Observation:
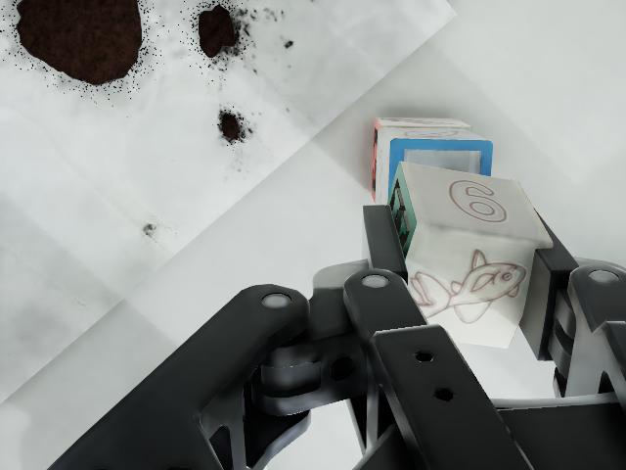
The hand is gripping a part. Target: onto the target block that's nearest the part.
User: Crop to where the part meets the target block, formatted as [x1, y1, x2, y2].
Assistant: [300, 50, 600, 350]
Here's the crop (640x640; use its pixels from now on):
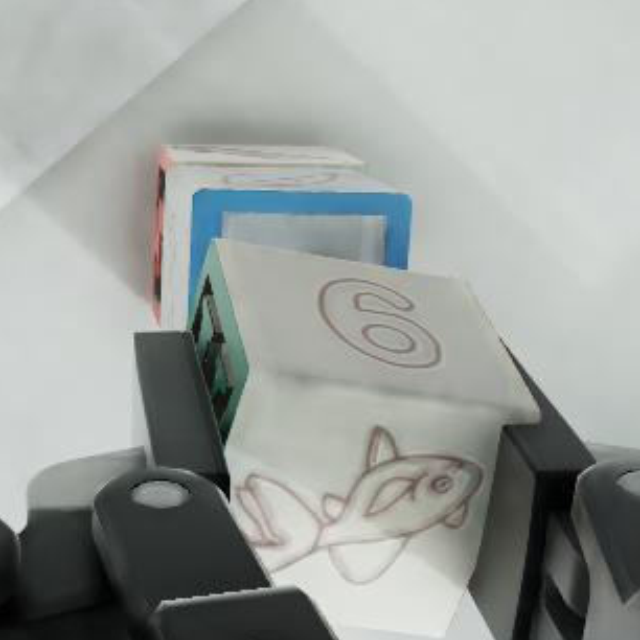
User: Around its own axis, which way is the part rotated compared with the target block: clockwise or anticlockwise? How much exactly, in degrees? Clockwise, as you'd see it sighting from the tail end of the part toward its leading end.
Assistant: Clockwise, 9 degrees
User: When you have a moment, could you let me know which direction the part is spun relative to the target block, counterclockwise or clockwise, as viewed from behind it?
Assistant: Clockwise
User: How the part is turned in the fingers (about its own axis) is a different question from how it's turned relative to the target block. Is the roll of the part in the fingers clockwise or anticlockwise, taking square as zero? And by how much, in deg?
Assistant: Clockwise, 12 degrees
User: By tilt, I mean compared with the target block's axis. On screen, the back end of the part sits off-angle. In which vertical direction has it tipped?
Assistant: Down
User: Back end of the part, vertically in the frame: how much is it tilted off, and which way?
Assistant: 17°, down
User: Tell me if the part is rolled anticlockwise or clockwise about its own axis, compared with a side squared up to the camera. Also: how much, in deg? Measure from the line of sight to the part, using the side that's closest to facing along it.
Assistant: Clockwise, 32 degrees
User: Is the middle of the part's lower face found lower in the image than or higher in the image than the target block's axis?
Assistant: Lower
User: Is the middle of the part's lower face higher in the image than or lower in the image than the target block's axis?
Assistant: Lower
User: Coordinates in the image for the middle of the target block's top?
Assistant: [297, 298]
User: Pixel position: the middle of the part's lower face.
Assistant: [302, 365]
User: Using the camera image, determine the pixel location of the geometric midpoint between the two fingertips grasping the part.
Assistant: [303, 409]
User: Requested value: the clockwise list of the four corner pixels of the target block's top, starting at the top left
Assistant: [192, 188], [416, 192], [397, 404], [181, 400]
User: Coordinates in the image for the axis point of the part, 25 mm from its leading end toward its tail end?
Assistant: [344, 487]
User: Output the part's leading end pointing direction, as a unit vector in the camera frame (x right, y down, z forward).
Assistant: [-0.02, -0.53, 0.85]
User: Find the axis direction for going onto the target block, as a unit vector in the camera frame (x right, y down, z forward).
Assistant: [-0.01, -0.26, 0.96]
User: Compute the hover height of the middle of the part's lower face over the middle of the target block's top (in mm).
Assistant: 26.5 mm
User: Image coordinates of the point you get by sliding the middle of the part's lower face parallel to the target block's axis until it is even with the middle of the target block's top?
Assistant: [264, 318]
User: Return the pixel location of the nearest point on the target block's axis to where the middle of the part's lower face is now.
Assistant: [339, 342]
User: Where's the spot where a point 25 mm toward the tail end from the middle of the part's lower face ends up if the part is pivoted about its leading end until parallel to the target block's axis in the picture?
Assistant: [349, 424]
